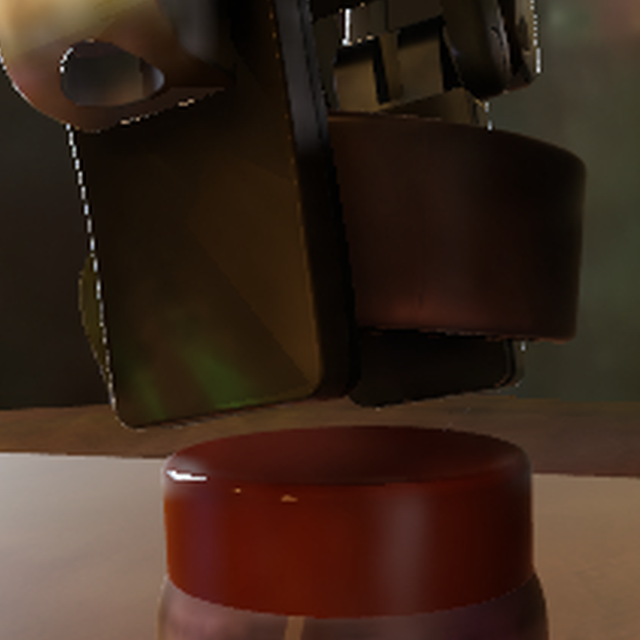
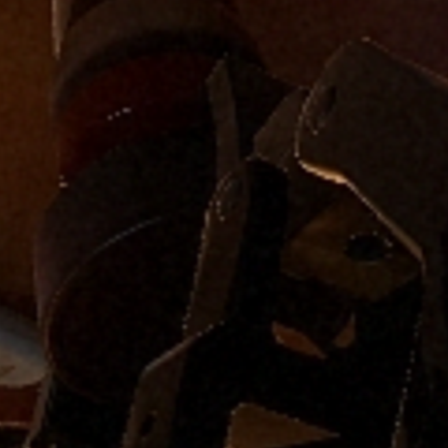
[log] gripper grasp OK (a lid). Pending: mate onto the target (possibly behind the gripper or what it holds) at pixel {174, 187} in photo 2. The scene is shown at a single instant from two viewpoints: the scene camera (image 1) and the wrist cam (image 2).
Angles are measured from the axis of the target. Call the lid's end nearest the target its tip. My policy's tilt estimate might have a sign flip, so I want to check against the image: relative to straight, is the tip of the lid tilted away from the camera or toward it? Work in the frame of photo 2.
The tip is tilted away from the camera.

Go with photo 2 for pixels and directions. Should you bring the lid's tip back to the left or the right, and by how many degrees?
The right, 5°

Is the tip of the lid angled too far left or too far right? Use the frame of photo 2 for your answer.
Too far left

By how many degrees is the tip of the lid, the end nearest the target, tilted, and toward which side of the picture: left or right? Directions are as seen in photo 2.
5° to the left
